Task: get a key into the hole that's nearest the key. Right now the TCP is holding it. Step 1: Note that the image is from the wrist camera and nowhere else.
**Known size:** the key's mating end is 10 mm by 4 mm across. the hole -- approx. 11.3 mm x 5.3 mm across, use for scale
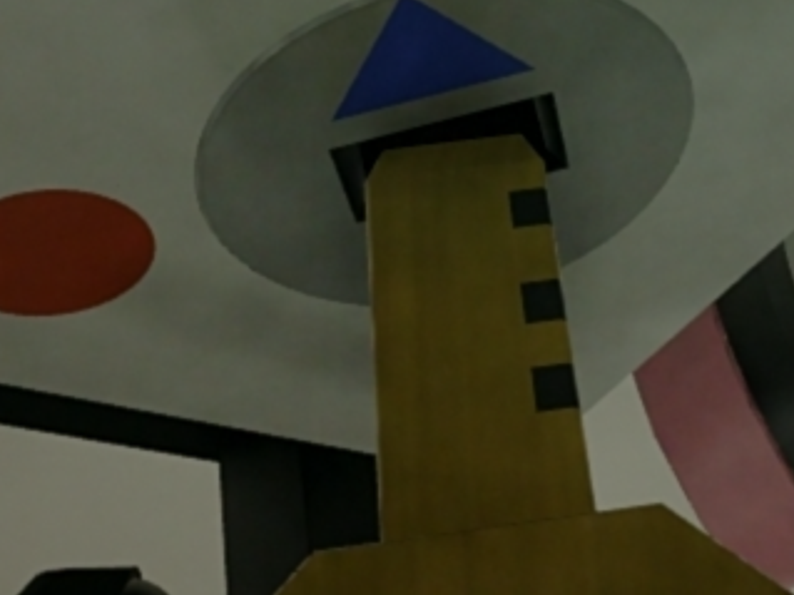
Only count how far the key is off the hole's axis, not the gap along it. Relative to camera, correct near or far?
Far

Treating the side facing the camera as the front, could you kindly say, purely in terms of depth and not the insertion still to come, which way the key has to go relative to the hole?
Toward the back

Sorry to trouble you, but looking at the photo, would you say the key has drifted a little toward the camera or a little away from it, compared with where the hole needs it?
toward

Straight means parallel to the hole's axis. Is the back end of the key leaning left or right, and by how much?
Left, 5°

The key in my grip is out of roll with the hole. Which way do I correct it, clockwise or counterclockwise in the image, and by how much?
Counterclockwise, by 6°.

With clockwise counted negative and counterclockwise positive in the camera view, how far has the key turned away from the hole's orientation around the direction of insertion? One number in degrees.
-6°
